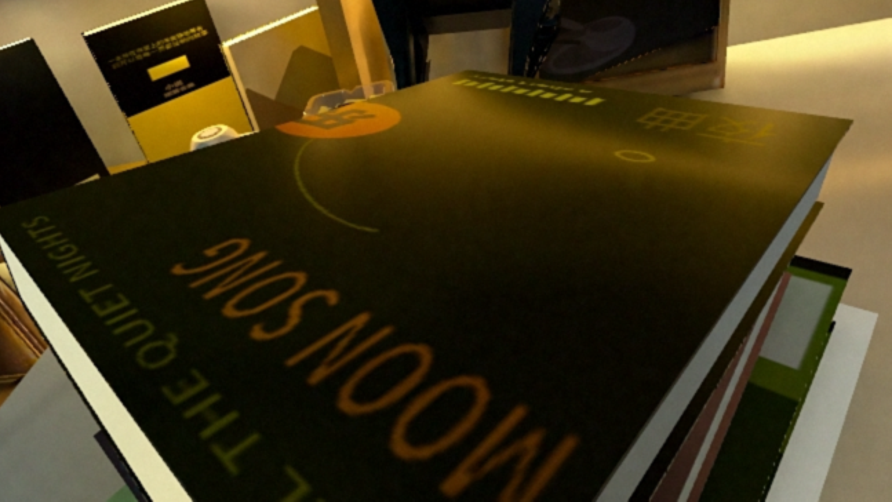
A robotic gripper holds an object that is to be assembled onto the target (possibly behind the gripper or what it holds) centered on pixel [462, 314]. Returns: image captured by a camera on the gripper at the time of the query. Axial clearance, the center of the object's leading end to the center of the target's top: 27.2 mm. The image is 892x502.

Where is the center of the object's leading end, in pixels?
(456,252)
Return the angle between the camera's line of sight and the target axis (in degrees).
45.3
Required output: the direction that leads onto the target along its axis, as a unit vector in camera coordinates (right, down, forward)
[0.24, 0.82, 0.52]
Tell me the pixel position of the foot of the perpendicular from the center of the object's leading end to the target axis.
(450,253)
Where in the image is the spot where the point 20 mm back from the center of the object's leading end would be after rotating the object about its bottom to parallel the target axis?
(447,200)
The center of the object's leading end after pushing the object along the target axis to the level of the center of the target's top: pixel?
(468,313)
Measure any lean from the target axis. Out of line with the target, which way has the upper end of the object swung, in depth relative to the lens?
Away from the lens
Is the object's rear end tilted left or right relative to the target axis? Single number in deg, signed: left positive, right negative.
-10.4
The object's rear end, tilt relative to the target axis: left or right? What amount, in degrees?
10.4° right
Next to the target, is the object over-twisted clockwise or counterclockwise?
clockwise
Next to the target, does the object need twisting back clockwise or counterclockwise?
counterclockwise
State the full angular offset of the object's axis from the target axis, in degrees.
12.5
